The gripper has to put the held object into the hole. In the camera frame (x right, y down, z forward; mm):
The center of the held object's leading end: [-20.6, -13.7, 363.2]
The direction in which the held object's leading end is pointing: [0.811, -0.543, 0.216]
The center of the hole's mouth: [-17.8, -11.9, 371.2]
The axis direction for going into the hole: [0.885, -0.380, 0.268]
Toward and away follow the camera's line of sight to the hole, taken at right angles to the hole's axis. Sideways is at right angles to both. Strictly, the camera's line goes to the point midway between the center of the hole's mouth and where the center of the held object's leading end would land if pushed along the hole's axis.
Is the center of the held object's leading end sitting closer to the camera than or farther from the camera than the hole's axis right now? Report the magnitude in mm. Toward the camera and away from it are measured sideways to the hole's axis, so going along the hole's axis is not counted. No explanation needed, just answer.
7 mm closer
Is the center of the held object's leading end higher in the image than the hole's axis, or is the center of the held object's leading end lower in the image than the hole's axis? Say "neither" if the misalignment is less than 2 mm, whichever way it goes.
Higher
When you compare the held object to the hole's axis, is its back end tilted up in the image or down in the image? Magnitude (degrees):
10° down
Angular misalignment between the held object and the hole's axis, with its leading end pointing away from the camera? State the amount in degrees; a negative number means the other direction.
-2
